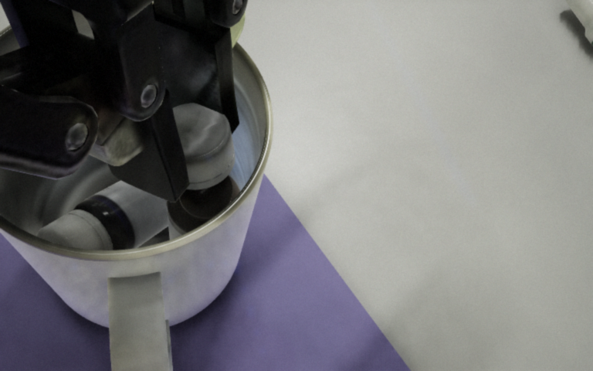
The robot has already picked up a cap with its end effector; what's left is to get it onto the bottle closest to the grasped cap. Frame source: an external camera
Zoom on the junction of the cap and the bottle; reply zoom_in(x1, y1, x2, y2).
zoom_in(110, 90, 240, 220)
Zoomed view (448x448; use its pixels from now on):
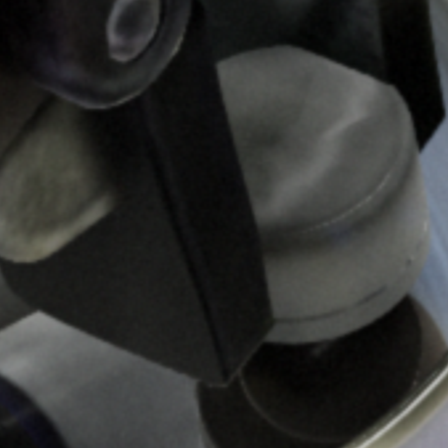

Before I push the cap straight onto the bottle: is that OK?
Not yet. Swing the cap's top 10° right and 9° to the near side, pivoting on its leading end. Move the cap 2.6 mm right and 5.1 mm to the near side. Then guide it straight on.

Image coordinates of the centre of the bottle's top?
(330, 338)

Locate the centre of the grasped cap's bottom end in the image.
(305, 241)

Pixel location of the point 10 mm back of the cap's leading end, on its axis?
(286, 166)

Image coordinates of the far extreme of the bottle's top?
(334, 257)

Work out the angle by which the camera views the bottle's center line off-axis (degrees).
25°

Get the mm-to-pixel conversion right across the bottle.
11.5

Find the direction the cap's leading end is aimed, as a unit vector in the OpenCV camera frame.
[-0.01, 0.57, 0.82]

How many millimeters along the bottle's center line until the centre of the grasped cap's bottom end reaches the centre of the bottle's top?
8.3 mm

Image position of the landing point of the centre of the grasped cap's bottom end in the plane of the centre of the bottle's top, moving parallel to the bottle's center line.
(303, 285)

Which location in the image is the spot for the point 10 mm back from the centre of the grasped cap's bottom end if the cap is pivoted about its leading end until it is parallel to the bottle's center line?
(307, 182)

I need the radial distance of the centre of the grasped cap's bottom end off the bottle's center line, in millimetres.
5.7 mm
